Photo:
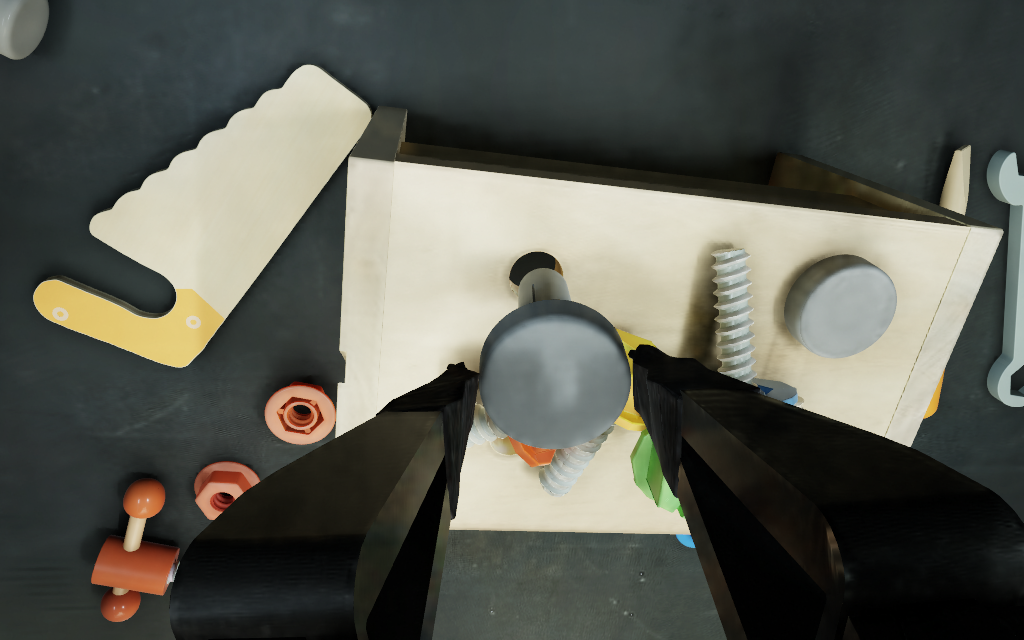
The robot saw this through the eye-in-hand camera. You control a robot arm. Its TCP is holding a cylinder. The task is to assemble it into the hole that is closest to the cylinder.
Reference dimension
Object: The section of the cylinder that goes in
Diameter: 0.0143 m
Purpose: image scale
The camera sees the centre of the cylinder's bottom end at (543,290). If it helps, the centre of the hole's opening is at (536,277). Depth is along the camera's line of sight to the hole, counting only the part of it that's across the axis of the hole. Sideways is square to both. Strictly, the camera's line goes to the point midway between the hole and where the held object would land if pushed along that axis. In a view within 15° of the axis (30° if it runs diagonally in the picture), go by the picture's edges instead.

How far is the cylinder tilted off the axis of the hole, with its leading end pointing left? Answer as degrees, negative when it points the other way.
-7
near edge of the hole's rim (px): (525,254)
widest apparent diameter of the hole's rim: 54 px
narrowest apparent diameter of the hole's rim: 50 px
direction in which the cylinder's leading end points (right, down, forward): [-0.01, -0.41, 0.91]
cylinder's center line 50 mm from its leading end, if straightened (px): (582,375)
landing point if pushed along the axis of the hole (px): (536,277)
